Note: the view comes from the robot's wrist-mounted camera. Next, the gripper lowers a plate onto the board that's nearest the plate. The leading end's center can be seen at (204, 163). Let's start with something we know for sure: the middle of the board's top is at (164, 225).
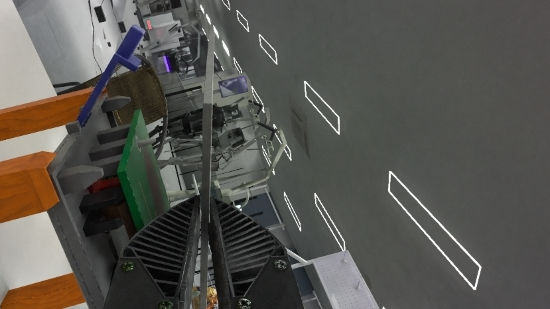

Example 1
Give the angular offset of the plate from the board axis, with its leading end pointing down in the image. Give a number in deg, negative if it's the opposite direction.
-16
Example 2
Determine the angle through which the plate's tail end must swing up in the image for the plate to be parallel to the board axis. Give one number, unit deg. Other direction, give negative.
16
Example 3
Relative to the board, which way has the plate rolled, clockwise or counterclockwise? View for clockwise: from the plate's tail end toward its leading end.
counterclockwise
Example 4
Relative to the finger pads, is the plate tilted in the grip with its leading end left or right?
left
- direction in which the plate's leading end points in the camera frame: [-1.00, -0.03, -0.03]
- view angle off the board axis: 81°
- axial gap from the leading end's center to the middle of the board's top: 34.1 mm
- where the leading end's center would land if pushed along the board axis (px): (152, 177)
